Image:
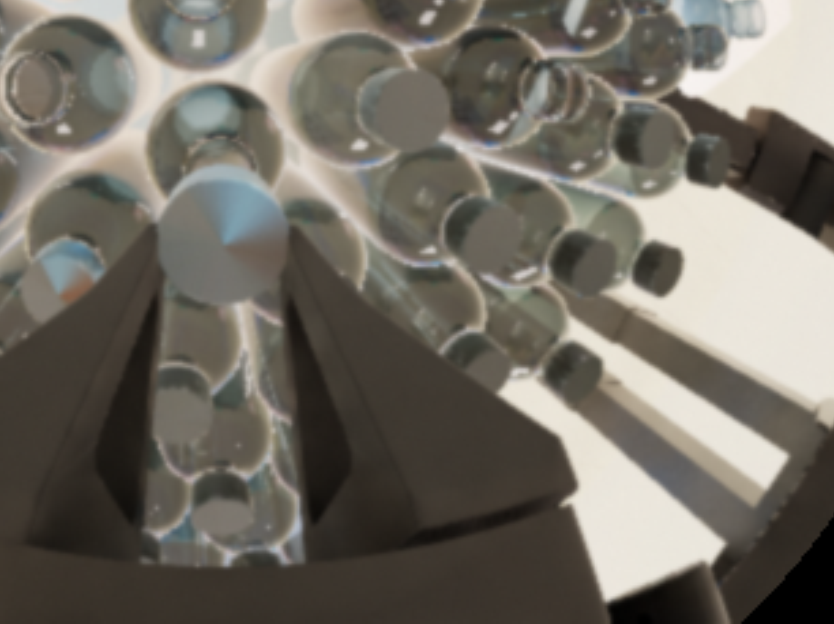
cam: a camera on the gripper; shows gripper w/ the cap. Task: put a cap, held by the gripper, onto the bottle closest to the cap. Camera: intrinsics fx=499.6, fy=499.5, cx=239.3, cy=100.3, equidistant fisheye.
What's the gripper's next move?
Tilt the cap's tail end 3 degrees to the right, pivoting on its leading end. Shift the cap 2.1 mm to the right and 1.0 mm toward the top of the picture. Then guide it straight on.
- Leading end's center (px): (222, 222)
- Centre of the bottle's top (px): (222, 180)
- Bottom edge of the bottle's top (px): (222, 217)
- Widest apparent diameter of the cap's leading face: 117 px
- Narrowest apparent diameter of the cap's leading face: 111 px
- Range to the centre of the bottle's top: 15.9 cm
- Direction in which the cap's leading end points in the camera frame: [-0.03, -0.04, 1.00]

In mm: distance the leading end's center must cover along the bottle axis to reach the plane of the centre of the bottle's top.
Can't tell exactly when looking along the axis: about 31 to 48 mm. A side view would help.
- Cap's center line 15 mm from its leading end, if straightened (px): (226, 243)
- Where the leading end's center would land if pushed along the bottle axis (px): (215, 183)
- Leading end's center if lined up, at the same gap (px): (231, 218)
